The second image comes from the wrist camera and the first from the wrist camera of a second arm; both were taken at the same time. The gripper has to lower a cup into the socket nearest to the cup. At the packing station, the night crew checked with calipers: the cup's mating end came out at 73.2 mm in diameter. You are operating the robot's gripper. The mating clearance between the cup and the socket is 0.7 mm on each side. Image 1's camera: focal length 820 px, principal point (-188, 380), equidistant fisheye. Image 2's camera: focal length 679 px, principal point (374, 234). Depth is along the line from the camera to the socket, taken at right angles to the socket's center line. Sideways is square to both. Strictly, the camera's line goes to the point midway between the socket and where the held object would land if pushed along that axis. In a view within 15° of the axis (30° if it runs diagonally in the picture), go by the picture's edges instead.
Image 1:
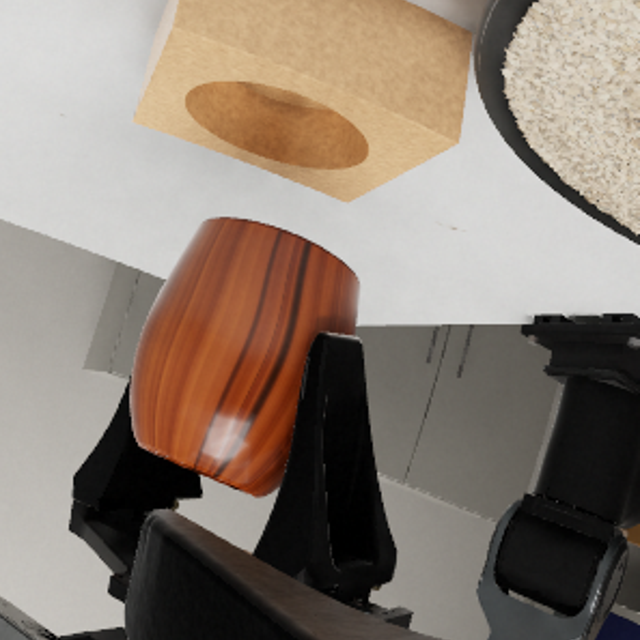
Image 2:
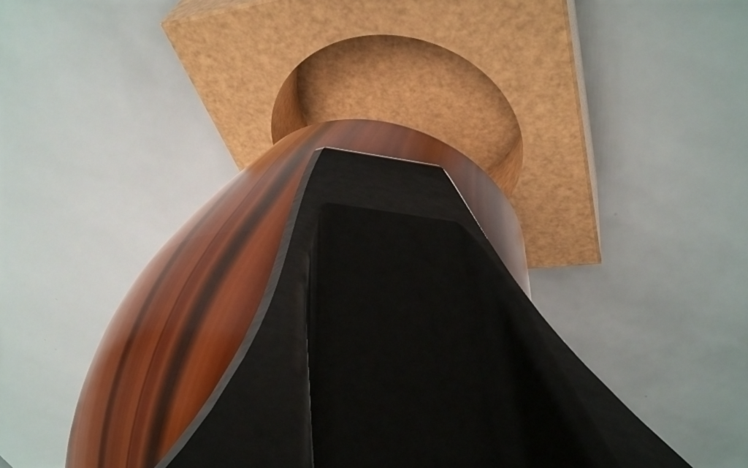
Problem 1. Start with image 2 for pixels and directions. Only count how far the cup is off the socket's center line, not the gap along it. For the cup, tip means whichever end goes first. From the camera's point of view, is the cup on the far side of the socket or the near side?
The near side
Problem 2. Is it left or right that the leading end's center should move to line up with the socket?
left
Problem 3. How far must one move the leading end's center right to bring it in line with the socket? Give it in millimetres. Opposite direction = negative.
-3.1
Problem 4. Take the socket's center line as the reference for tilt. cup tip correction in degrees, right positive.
-5
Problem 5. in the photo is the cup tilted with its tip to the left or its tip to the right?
right
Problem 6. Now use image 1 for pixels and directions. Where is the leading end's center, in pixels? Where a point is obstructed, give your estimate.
(279, 256)
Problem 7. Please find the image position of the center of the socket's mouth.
(276, 128)
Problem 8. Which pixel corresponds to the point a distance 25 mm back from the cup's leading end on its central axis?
(257, 321)
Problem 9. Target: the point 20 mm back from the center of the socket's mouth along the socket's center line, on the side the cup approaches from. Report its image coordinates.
(265, 175)
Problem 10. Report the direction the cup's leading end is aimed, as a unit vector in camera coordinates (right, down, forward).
[0.39, -0.92, -0.06]
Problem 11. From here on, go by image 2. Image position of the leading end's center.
(381, 238)
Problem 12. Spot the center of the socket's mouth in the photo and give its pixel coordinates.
(393, 152)
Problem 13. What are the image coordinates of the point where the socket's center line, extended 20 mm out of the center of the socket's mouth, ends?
(380, 196)
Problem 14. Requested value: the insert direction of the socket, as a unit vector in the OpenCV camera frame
[0.20, -0.68, 0.70]
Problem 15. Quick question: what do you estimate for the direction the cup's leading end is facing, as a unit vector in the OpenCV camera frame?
[0.27, -0.65, 0.71]
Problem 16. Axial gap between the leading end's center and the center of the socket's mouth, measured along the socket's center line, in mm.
50.8 mm
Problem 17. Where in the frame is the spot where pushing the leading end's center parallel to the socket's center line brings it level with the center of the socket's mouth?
(416, 112)
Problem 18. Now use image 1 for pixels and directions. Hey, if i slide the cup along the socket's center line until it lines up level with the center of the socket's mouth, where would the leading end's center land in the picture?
(310, 128)
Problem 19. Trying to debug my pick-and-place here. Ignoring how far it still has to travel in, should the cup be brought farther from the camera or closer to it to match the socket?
Farther
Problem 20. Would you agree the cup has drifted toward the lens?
Yes
